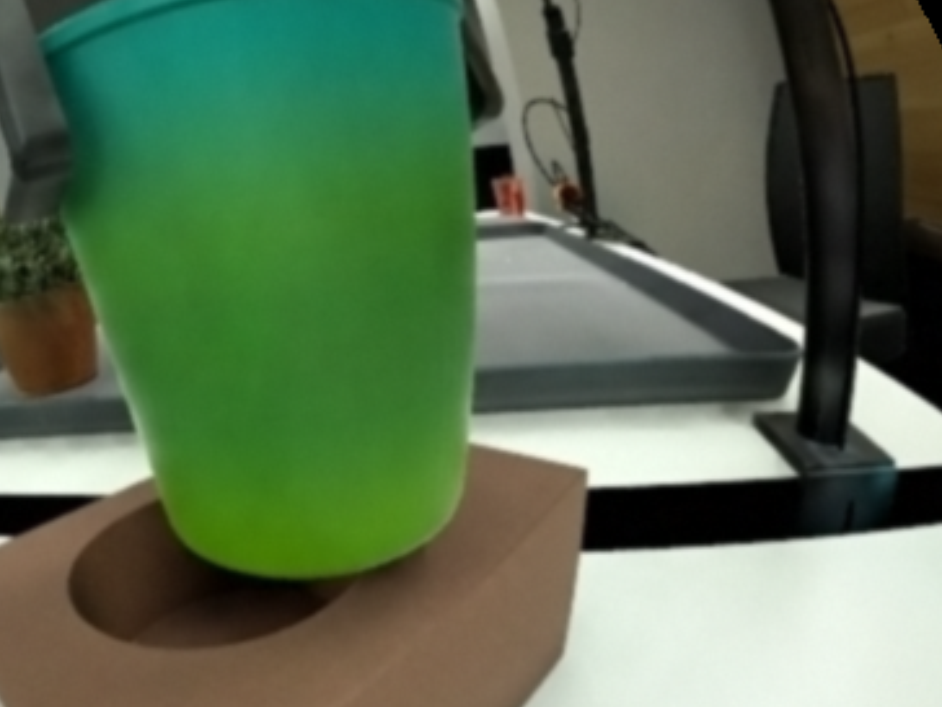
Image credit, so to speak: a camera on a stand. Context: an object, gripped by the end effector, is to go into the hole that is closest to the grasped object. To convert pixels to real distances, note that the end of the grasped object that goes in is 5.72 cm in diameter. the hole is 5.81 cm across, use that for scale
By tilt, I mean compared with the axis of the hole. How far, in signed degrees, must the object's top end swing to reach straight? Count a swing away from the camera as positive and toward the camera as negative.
+4°

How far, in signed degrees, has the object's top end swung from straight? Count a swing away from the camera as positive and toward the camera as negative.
-4°
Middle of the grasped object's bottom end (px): (315, 492)
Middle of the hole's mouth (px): (217, 547)
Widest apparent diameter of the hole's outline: 309 px
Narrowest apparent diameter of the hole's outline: 160 px
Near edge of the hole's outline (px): (217, 646)
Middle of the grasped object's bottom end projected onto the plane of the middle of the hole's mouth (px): (320, 537)
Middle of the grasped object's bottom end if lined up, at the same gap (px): (208, 504)
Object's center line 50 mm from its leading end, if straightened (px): (266, 202)
